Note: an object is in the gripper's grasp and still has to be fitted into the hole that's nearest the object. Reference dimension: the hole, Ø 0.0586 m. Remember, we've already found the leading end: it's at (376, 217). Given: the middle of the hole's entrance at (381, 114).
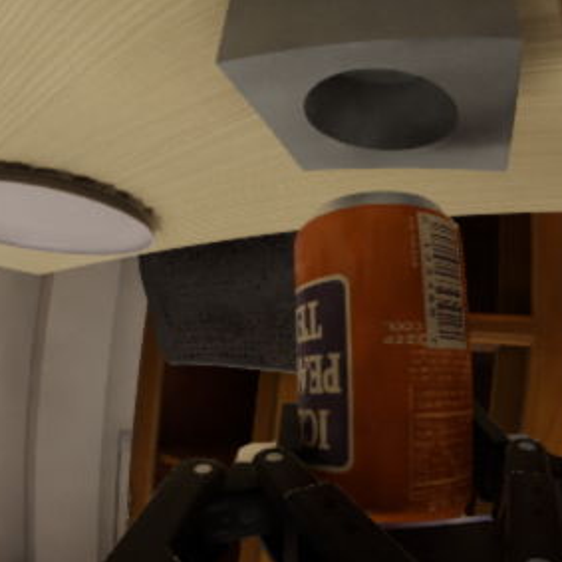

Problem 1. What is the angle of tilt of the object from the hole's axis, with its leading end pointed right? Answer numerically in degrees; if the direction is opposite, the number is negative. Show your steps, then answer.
Leading end at (376, 217)
50 mm back along its center line: (384, 360)
If it were straight, that would be at (364, 359)
The difference has a component of 19.1 px right
At about 2.98 px/mm, that's 19.1 / 2.98 = 6.4 mm
Its rear end leans asin(6.4 / 50) = 7° that way, so its leading end points left
Answer: -7
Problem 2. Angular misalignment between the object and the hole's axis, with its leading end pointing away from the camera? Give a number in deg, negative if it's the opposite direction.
2
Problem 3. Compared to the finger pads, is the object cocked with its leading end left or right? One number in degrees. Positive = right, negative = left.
0
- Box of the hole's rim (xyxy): [303, 68, 458, 150]
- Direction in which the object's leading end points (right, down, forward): [-0.01, -1.00, 0.08]
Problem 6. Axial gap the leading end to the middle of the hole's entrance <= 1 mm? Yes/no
No
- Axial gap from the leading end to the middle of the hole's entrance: 42.5 mm
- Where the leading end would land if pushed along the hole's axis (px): (380, 115)
